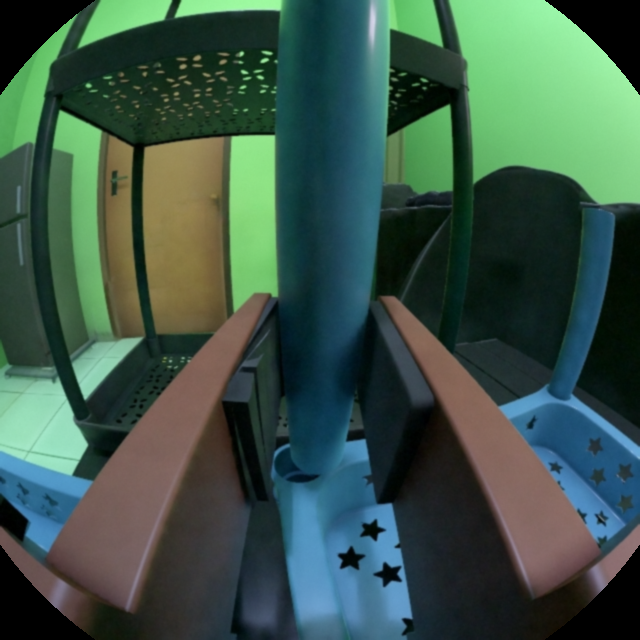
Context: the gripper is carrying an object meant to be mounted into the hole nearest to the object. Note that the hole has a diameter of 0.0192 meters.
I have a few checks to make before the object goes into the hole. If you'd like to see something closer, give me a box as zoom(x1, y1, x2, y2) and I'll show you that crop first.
zoom(140, 230, 490, 580)
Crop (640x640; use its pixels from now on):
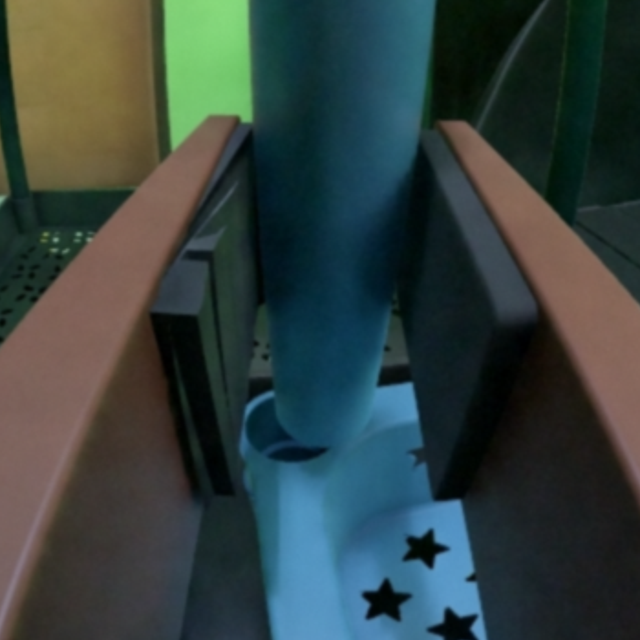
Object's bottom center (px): (323, 410)
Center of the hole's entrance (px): (291, 425)
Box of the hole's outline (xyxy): [245, 392, 338, 461]
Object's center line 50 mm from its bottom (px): (334, 176)
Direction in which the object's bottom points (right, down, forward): [-0.03, 0.88, 0.46]
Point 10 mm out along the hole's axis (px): (290, 393)
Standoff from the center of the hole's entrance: 11 mm
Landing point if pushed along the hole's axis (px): (322, 444)
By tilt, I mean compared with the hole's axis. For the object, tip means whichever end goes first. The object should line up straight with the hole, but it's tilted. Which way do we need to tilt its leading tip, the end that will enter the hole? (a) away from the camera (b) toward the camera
b
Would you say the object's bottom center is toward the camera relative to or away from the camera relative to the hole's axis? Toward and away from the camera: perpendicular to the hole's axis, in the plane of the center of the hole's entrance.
Toward
